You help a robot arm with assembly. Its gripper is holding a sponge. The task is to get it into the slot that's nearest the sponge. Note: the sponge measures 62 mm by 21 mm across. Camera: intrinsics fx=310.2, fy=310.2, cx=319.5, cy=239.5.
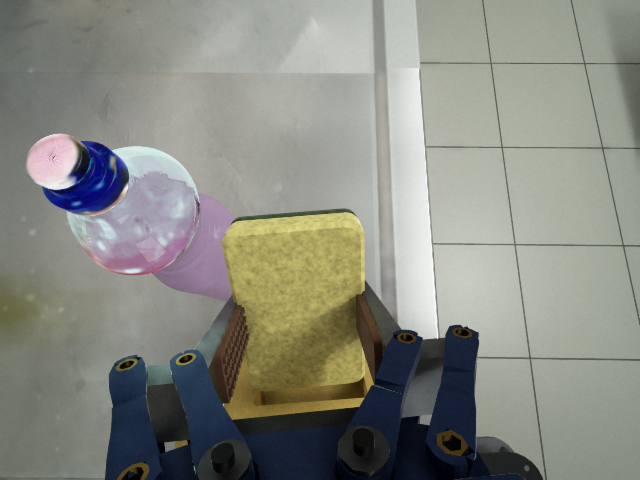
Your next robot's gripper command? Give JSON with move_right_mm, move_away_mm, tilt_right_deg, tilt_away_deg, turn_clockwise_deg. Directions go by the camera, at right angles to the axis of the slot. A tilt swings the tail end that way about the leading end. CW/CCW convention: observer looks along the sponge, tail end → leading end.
{"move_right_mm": 0.5, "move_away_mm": -2.2, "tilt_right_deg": 1, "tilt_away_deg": 12, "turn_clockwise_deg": 1}
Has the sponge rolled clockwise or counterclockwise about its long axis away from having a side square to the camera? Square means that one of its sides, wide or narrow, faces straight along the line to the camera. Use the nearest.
Clockwise
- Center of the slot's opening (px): (311,387)
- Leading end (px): (308,374)
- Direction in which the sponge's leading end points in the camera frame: [0.06, 0.91, 0.41]
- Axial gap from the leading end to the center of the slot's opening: 7.3 mm
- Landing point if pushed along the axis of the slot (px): (309,385)
